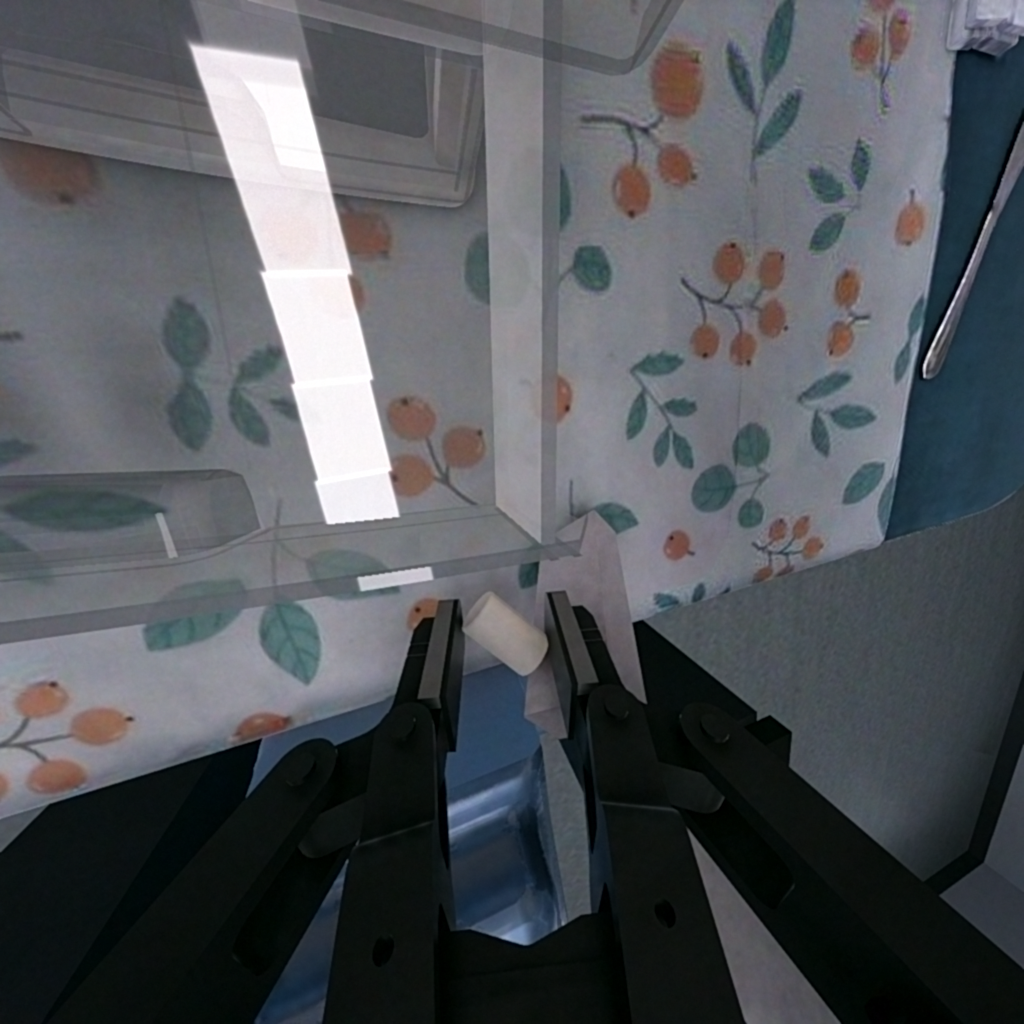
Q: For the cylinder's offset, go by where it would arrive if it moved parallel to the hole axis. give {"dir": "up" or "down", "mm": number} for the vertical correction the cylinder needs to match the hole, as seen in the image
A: {"dir": "up", "mm": 5.7}
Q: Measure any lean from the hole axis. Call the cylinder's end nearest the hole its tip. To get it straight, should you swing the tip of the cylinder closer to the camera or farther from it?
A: farther
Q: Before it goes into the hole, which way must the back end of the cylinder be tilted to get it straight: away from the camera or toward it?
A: The back end must be tilted 14° toward the camera.
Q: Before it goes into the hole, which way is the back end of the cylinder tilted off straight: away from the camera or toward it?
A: The back end is tilted 14° away from the camera.
